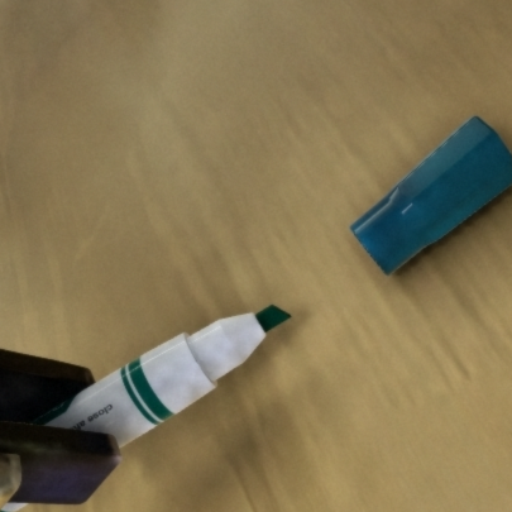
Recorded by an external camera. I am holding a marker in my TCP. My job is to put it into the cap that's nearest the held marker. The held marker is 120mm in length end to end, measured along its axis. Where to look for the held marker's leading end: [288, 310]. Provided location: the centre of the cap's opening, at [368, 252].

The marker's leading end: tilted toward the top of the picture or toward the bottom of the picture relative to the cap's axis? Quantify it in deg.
9° down

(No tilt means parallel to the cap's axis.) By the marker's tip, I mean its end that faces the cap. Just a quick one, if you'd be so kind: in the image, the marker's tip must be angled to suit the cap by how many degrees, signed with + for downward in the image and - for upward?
-9°

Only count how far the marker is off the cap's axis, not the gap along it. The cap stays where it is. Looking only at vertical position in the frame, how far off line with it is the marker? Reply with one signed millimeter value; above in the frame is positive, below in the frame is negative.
+1.4 mm

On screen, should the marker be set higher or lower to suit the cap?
lower

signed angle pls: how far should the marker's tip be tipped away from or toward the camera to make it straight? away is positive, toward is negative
-8°

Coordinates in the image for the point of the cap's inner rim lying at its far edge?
[367, 252]

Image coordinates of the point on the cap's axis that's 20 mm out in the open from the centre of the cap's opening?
[300, 307]

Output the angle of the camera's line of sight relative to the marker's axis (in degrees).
90
